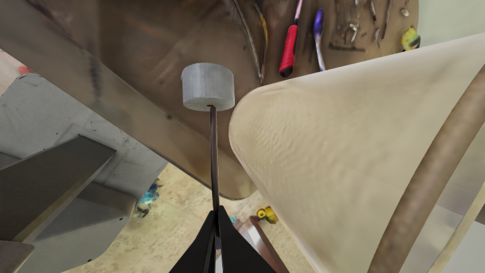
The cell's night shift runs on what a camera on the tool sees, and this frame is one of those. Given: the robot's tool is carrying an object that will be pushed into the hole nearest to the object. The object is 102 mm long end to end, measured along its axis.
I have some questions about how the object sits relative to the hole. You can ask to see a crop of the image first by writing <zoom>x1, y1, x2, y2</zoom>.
<zoom>170, 70, 270, 170</zoom>
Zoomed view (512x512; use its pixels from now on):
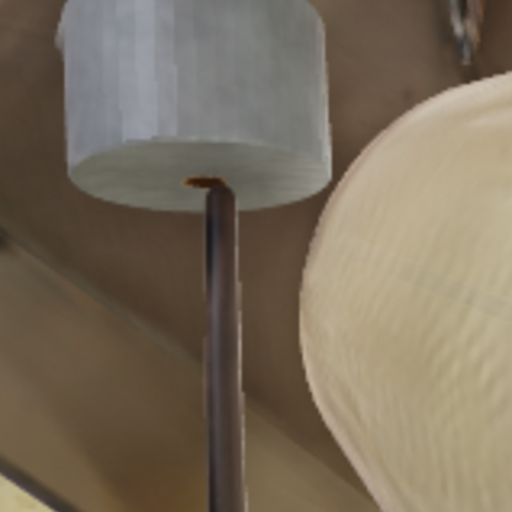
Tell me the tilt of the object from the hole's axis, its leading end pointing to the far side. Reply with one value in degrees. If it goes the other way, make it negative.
1
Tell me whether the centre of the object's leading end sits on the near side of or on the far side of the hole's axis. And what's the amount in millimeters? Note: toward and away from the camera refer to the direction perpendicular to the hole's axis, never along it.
2.3 mm to the near side
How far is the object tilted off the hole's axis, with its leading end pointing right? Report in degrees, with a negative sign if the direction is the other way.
0
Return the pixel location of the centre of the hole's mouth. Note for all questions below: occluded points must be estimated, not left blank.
(204, 182)
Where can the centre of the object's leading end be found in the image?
(220, 184)
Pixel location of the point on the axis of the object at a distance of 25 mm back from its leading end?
(226, 341)
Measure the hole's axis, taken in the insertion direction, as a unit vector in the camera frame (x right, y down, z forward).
[-0.05, -1.00, 0.06]
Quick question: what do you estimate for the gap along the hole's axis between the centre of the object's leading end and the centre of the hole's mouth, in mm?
1.0
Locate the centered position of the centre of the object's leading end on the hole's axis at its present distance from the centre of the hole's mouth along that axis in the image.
(205, 188)
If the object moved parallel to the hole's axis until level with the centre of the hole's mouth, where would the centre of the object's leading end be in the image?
(219, 178)
